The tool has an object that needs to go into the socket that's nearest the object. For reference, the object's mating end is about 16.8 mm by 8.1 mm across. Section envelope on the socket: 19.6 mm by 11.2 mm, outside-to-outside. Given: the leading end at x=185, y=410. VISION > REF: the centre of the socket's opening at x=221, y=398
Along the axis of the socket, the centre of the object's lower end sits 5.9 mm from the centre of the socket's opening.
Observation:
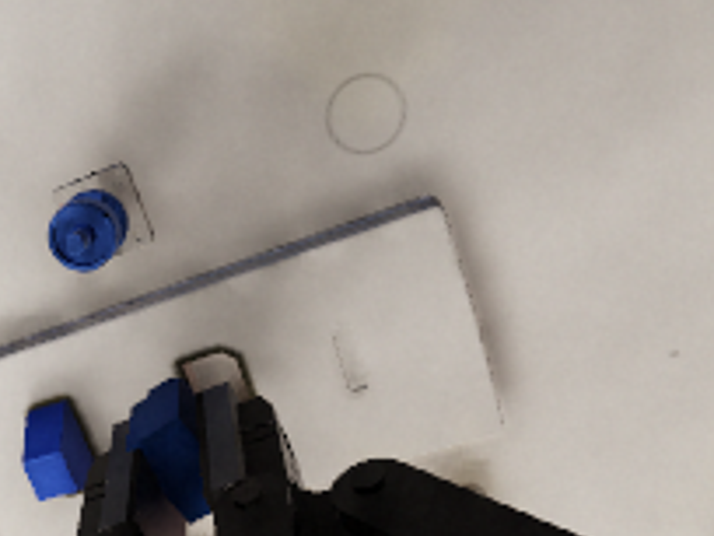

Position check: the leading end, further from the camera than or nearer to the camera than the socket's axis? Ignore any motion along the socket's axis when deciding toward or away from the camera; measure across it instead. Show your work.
Leading end at x=185, y=410, socket at x=221, y=398
Gap along the axis ≈ 5.9 mm
Pushed straight in, it lands at x=187, y=400
Its miss has a component of 8.0 px further from the camera
Scale that way ≈ 4.31 px/mm
Offset = 8.0 / 4.31 = 1.9 mm
Final answer: Further

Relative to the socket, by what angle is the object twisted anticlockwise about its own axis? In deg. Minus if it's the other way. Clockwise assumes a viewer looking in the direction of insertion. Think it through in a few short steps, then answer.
Across its leading end, its midline runs from x=170, y=419 to x=200, y=400
Matched to the socket, that would run from x=168, y=415 to x=203, y=404
So it's rolled about 16° anticlockwise
Final answer: 16

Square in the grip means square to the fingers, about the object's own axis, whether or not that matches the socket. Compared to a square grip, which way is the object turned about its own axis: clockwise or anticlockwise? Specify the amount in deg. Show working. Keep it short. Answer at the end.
Across its leading end, its midline runs from x=170, y=419 to x=200, y=400
Square in the fingers, that would run from x=168, y=416 to x=202, y=403
So it's rolled about 12° anticlockwise
Final answer: 12° anticlockwise

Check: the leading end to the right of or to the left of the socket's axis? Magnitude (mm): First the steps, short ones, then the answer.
Leading end at x=185, y=410, socket at x=221, y=398
Gap along the axis ≈ 5.9 mm
Pushed straight in, it lands at x=187, y=400
Its miss has a component of 33.2 px to the left
Scale that way ≈ 4.61 px/mm
Offset = 33.2 / 4.61 = 7.2 mm
Final answer: 7.2 mm left

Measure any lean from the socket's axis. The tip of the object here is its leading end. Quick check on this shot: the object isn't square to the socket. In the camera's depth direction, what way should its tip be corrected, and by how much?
Away from the camera, 6°

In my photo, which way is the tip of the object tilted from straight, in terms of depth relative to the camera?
Toward the camera

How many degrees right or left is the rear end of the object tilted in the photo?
5° right.

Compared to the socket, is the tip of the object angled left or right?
Left.

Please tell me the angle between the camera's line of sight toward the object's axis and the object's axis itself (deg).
28

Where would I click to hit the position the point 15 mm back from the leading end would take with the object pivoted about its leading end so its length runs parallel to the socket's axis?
x=179, y=436
